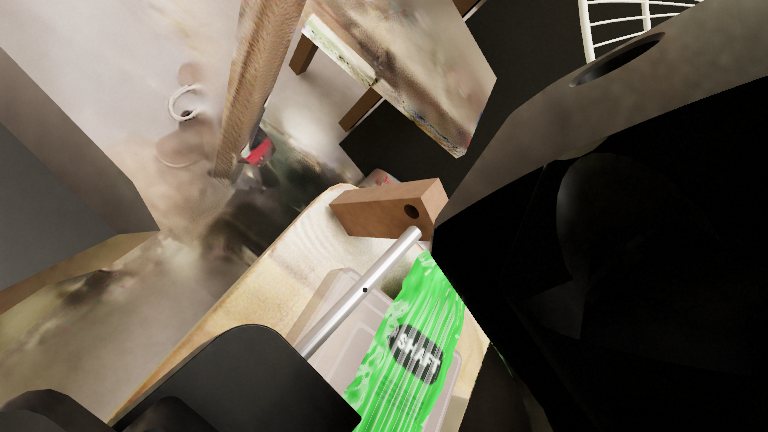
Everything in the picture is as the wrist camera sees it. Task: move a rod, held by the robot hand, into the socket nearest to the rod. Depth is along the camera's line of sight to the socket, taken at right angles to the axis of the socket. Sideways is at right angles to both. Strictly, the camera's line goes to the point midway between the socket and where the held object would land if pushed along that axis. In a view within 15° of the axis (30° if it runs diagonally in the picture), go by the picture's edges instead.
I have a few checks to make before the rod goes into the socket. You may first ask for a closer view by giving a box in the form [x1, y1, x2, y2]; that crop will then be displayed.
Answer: [350, 180, 450, 280]
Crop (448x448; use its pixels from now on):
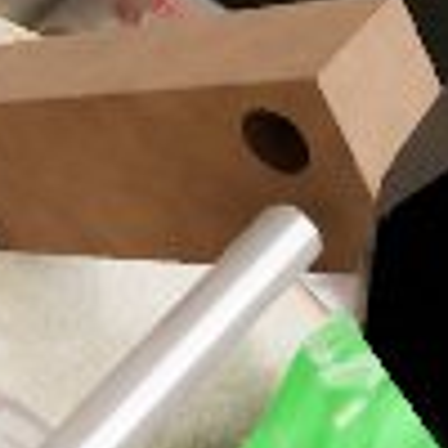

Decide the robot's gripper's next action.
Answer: Swing the rod's back end 2° right and 7° toward the camera, pivoting on its leading end. Move the rod 8.1 mm left and 2.9 mm toward the camera. Then guide it straight in.

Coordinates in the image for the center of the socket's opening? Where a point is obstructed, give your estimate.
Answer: (275, 142)

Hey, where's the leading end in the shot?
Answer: (298, 225)

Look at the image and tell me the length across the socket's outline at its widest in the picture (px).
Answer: 81 px

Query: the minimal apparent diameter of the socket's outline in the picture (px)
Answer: 48 px

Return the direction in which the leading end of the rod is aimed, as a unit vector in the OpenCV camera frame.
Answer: [0.65, -0.62, 0.43]

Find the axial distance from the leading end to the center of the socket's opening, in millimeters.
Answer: 4.4 mm

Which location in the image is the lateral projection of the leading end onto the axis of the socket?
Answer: (253, 165)

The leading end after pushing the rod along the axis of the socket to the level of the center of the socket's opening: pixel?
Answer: (319, 201)
